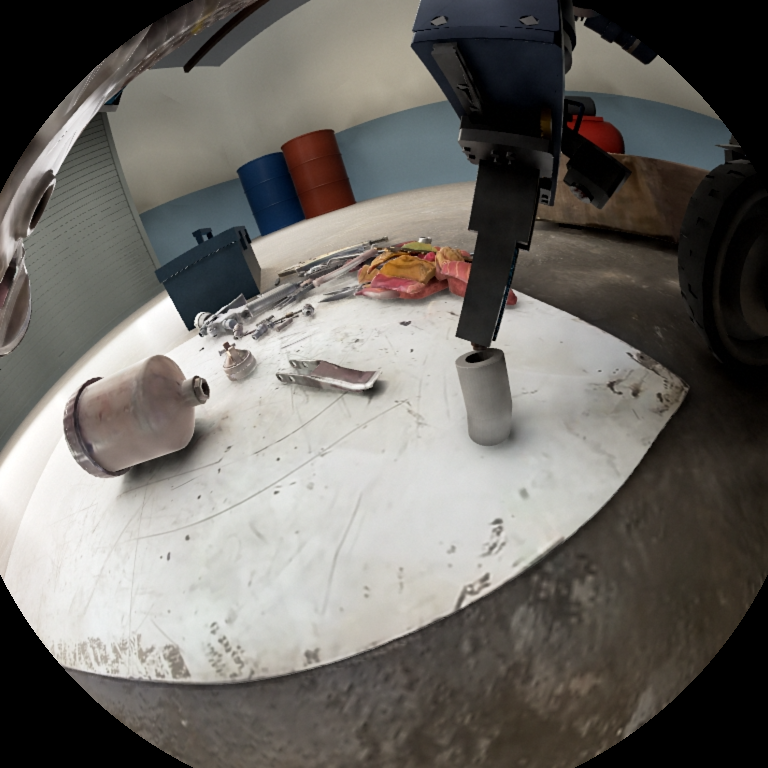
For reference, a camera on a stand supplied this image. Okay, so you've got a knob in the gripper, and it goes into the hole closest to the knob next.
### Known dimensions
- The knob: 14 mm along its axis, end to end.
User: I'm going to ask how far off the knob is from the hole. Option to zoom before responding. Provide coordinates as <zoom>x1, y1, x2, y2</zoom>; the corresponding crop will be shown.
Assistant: <zoom>420, 320, 520, 420</zoom>
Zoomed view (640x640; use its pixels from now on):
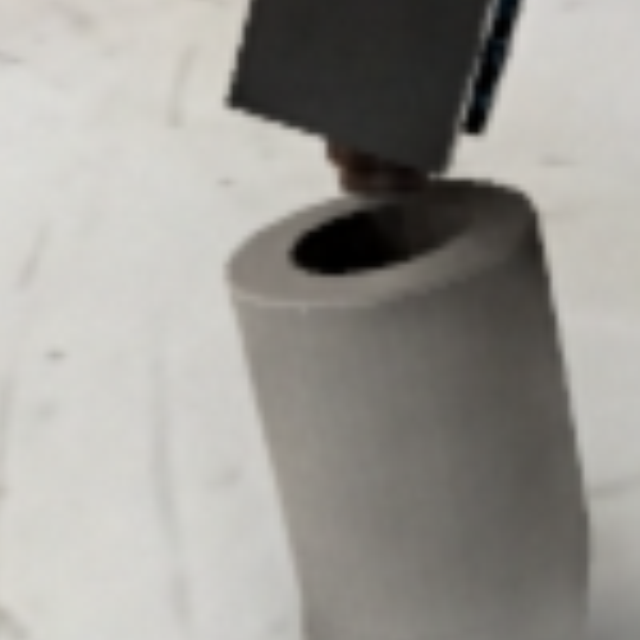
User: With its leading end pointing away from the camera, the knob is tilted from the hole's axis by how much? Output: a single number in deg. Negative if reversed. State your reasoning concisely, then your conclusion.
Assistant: If it were straight, the knob would be seen about 72° from end-on
It's seen about 81° from end-on
Its rear end leans 81 - 72 = 9° further from the camera, so its leading end points nearer to the camera
Final answer: -9
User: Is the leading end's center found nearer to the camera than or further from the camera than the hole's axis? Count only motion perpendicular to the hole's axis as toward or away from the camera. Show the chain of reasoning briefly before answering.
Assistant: Leading end at x=384, y=189, hole at x=379, y=236
Gap along the axis ≈ 2.0 mm
Pushed straight in, it lands at x=389, y=212
Its miss has a component of 20.8 px further from the camera
Scale that way ≈ 4.18 px/mm
Offset = 20.8 / 4.18 = 5.0 mm
Final answer: further
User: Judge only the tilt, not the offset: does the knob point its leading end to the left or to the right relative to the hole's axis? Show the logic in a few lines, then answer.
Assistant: Leading end at x=384, y=189
10 mm back along its center line: x=378, y=61
If it were straight, that would be at x=356, y=67
The difference has a component of 23.4 px to the right
At about 12.83 px/mm, that's 23.4 / 12.83 = 1.8 mm
Its rear end leans asin(1.8 / 10) = 10° that way, so its leading end points to the left
Final answer: left
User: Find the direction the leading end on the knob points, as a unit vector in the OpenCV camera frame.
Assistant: [0.10, 0.96, 0.25]
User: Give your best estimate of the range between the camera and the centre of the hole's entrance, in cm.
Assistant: 14.6 cm
